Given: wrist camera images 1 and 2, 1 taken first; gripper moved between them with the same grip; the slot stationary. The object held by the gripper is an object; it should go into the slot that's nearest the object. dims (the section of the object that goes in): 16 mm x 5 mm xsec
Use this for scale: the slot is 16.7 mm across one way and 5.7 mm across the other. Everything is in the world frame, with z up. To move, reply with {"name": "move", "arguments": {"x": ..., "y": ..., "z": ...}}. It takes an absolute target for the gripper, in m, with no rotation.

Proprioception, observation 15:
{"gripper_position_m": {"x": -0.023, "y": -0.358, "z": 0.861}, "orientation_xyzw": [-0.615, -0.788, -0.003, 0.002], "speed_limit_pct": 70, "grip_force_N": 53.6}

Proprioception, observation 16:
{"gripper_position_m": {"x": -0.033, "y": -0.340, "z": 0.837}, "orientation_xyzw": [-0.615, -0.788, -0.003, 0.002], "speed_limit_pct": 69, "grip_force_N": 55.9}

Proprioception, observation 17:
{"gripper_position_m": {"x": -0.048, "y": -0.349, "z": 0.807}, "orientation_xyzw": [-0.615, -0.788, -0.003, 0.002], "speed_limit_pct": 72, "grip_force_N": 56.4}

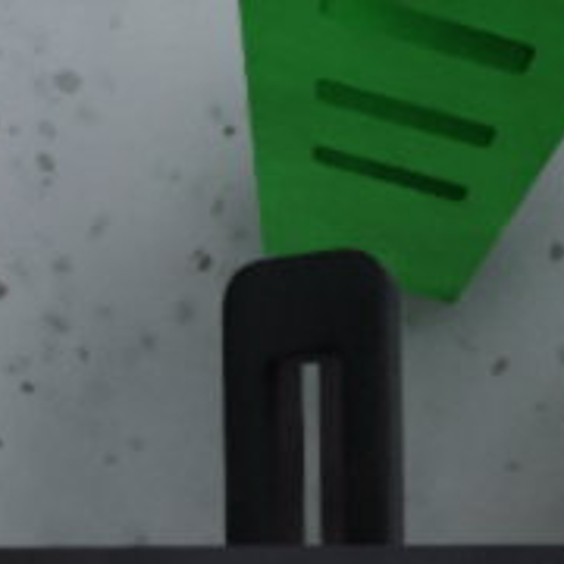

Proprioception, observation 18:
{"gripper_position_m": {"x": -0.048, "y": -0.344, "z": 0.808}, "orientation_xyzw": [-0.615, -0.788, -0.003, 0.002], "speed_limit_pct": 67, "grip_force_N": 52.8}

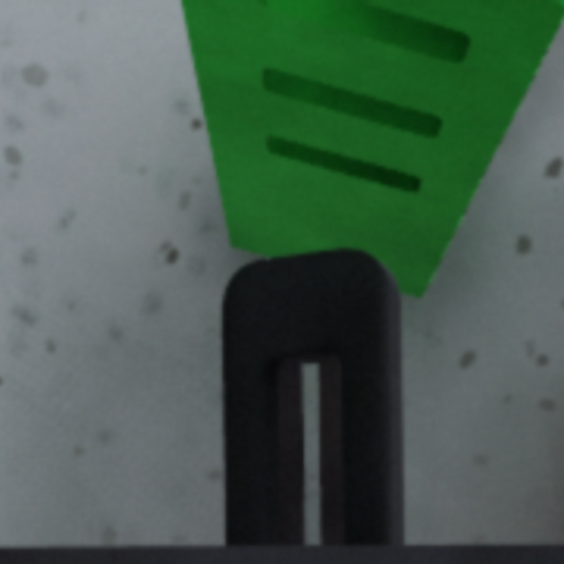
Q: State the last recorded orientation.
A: [-0.615, -0.788, -0.003, 0.002]
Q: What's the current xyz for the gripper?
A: {"x": -0.048, "y": -0.344, "z": 0.808}
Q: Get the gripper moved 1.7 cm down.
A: {"name": "move", "arguments": {"x": -0.048, "y": -0.344, "z": 0.791}}
